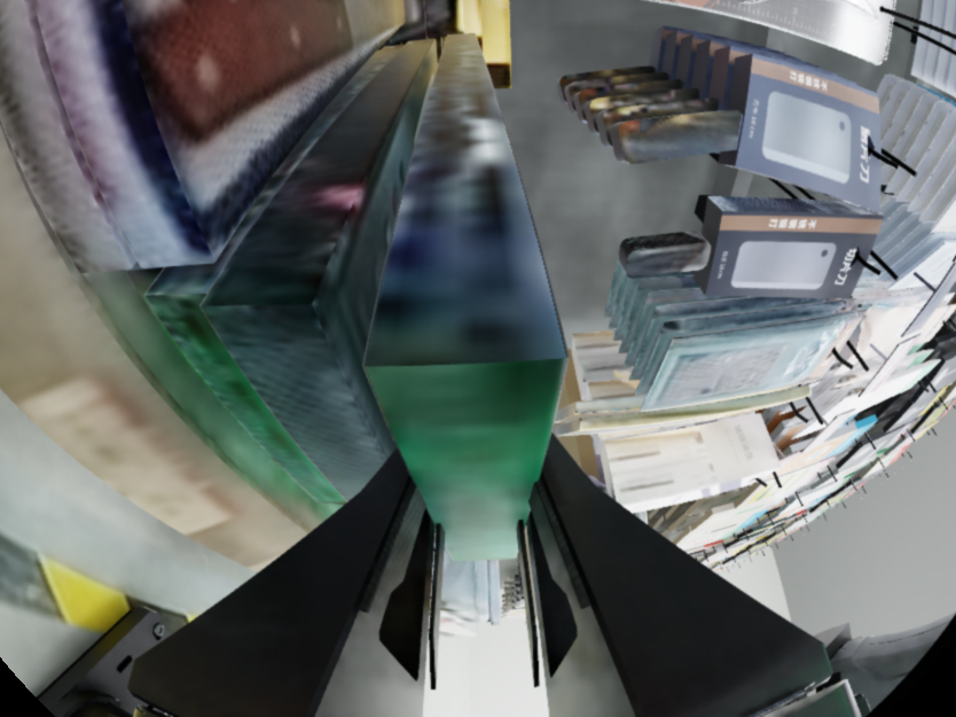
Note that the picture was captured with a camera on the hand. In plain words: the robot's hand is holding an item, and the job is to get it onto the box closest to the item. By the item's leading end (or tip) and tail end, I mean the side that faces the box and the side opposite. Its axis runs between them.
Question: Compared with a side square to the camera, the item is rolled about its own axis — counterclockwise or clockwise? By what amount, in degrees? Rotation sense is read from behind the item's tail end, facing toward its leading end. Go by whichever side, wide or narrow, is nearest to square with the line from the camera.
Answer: 26° counterclockwise
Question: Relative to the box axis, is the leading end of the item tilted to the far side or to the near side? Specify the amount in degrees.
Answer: 0°
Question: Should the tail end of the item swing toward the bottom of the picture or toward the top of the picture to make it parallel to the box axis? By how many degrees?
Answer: 1° down
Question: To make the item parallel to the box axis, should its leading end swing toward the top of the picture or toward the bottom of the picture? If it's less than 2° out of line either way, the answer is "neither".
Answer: neither
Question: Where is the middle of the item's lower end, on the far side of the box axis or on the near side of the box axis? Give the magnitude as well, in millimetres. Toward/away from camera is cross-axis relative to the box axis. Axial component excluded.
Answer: Unclear from this view: probably between 33.0 mm to the near side and 9.0 mm to the near side. I'd look again from closer, or from another side.
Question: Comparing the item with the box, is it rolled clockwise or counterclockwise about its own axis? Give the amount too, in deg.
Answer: 0°
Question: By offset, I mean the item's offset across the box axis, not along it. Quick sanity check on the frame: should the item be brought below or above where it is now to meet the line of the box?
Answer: Above
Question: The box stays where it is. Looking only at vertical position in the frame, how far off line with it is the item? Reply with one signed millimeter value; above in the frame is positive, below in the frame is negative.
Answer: -2.9 mm
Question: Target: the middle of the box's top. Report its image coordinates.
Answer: [427, 181]
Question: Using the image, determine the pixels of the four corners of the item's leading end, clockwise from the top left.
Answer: [447, 34], [456, 166], [451, 573], [359, 363]
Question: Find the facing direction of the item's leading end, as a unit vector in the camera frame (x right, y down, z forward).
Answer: [-1.00, 0.05, 0.01]
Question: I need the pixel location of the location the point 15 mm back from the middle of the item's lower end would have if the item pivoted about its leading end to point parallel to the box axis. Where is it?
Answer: [477, 184]
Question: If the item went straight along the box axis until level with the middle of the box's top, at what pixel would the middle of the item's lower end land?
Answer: [424, 187]
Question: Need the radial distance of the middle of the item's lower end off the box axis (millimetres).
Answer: 16.2
